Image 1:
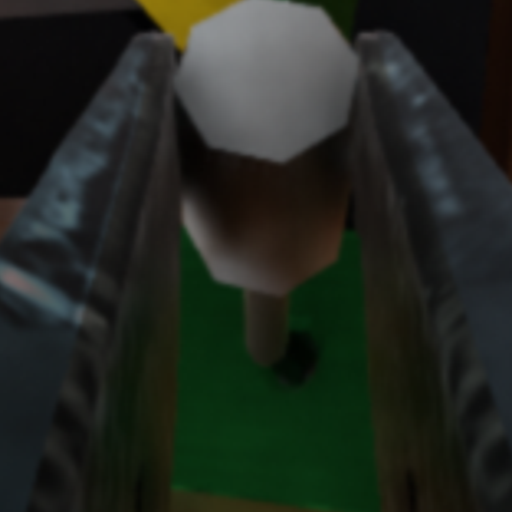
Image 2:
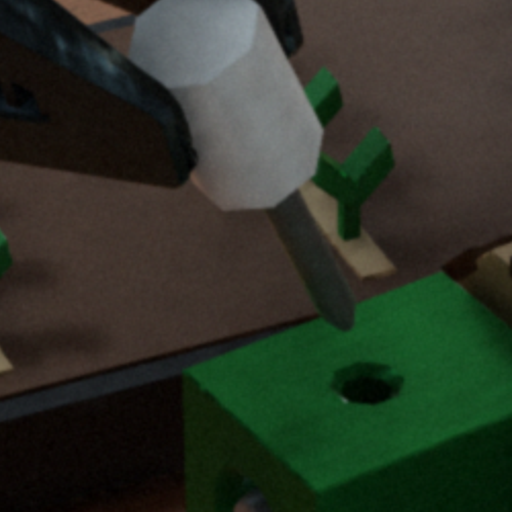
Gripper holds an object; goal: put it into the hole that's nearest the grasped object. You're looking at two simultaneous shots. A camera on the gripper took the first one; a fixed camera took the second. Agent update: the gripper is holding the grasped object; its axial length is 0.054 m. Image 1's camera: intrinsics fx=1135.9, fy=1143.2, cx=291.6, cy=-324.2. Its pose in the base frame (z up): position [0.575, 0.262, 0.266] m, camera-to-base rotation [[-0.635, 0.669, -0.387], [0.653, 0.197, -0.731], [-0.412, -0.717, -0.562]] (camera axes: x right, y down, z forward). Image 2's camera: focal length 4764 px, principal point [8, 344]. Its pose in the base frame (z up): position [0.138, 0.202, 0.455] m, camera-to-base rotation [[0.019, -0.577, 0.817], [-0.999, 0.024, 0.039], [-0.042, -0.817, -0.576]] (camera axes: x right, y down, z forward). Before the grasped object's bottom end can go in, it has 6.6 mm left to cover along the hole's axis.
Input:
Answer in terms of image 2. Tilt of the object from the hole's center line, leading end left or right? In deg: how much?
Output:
Right, 17 degrees
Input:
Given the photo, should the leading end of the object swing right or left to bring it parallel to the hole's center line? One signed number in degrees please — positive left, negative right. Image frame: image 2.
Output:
+17
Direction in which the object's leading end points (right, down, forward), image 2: [0.35, 0.56, 0.75]
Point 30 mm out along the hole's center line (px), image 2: [367, 160]
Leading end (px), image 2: [347, 326]
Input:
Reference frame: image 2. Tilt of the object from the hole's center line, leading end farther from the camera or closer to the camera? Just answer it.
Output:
Farther
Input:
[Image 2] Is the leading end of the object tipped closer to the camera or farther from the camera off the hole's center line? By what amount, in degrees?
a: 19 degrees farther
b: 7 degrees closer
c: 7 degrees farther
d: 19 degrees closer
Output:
a
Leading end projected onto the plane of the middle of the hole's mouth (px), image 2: [347, 373]
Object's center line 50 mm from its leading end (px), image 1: [267, 100]
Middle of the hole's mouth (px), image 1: [290, 353]
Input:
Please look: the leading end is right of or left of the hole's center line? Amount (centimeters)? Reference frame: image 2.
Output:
Left, 0.22 cm
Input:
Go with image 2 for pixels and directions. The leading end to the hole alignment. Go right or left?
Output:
Right
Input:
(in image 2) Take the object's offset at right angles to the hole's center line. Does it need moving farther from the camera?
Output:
No.
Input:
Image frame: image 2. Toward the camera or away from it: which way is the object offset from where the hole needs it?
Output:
Away
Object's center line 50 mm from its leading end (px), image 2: [205, 56]
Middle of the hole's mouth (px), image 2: [366, 383]
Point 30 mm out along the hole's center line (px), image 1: [165, 236]
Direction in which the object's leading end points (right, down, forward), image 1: [-0.01, 0.78, 0.62]
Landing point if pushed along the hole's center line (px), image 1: [292, 381]
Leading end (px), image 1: [267, 358]
